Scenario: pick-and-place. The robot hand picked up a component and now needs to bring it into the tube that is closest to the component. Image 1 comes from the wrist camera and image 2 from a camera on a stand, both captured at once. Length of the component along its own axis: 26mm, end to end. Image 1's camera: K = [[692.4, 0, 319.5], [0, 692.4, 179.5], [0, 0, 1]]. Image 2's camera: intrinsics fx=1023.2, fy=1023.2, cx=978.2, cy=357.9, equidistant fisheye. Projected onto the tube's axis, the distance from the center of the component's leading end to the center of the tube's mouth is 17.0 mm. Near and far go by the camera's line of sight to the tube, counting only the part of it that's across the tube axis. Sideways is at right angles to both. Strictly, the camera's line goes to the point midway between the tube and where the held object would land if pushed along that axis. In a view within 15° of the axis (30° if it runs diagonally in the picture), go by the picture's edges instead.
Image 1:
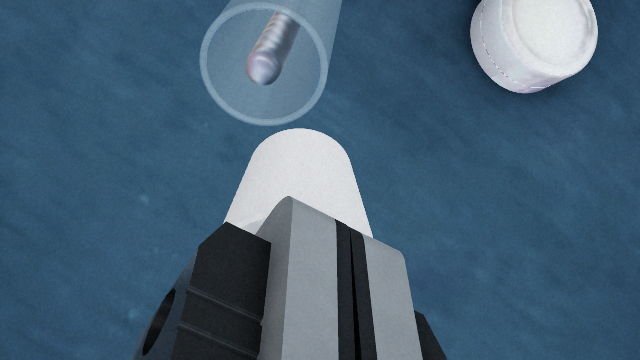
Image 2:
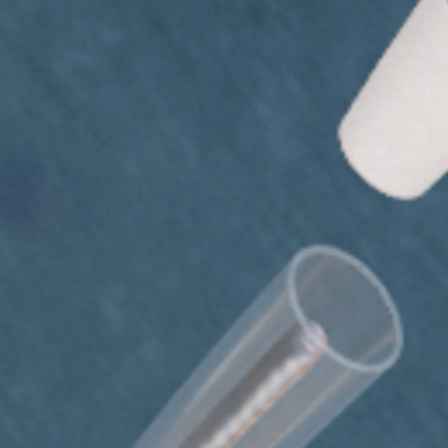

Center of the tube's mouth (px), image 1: (262, 67)
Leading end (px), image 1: (300, 171)
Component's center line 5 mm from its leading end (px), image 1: (299, 190)
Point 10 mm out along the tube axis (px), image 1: (253, 89)
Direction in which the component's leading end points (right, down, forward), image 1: [0.00, -0.53, 0.85]
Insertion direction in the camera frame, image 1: [0.07, -0.47, 0.88]
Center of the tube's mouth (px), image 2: (348, 305)
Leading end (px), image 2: (380, 159)
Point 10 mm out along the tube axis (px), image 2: (389, 264)
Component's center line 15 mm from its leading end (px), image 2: (446, 82)
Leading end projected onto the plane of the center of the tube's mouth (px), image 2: (310, 232)
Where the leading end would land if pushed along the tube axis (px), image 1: (309, 125)
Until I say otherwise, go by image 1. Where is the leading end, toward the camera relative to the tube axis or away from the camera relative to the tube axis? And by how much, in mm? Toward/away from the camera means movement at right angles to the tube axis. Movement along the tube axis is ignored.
Away, 7.4 mm
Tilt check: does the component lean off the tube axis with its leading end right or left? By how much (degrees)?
Left, 5 degrees
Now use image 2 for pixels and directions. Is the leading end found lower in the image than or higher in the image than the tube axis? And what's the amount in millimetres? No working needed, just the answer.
Higher, 11.4 mm
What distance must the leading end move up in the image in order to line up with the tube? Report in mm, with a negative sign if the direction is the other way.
-11.4
